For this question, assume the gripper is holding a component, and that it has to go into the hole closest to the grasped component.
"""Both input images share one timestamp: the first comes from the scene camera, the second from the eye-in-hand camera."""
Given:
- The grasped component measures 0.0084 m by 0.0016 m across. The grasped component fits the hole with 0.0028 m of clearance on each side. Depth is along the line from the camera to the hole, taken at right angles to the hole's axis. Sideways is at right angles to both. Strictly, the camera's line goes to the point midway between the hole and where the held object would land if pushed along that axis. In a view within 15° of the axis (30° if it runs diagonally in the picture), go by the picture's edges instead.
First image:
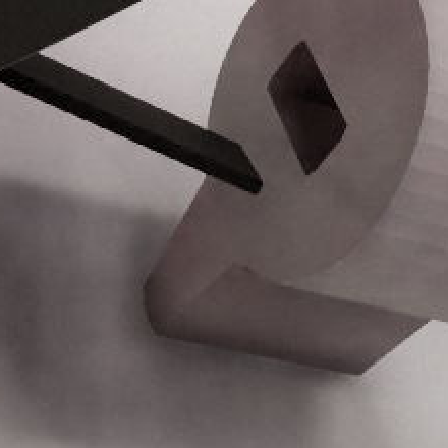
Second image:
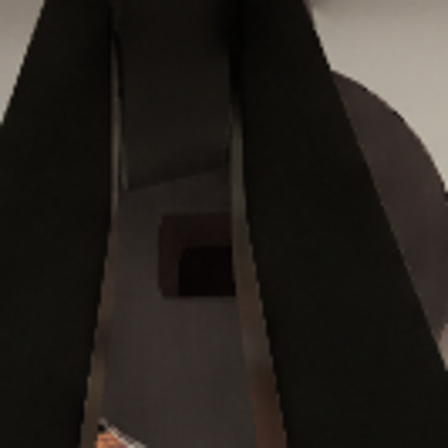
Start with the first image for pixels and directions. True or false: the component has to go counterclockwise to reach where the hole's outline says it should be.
False.

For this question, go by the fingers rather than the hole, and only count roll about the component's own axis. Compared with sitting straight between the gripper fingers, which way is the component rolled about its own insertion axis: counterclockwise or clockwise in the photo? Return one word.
counterclockwise

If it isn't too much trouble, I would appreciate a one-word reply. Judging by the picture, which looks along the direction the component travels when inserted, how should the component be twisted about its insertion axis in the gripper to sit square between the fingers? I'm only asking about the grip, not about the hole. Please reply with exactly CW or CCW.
CW

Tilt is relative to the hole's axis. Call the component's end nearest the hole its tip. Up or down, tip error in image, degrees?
Down 8°

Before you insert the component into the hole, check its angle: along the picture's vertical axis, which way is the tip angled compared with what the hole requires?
Down

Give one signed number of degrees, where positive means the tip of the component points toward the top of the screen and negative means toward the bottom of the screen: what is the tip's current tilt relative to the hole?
-8

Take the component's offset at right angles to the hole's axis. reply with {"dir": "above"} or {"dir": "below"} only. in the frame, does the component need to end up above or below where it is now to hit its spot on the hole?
{"dir": "above"}

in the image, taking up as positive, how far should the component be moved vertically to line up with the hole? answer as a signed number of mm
+8 mm

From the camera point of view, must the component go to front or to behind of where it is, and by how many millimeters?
To behind, 1 mm

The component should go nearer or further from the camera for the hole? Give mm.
Further, 1 mm.

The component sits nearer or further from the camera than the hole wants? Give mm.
Nearer, 1 mm.

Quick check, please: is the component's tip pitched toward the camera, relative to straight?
Yes
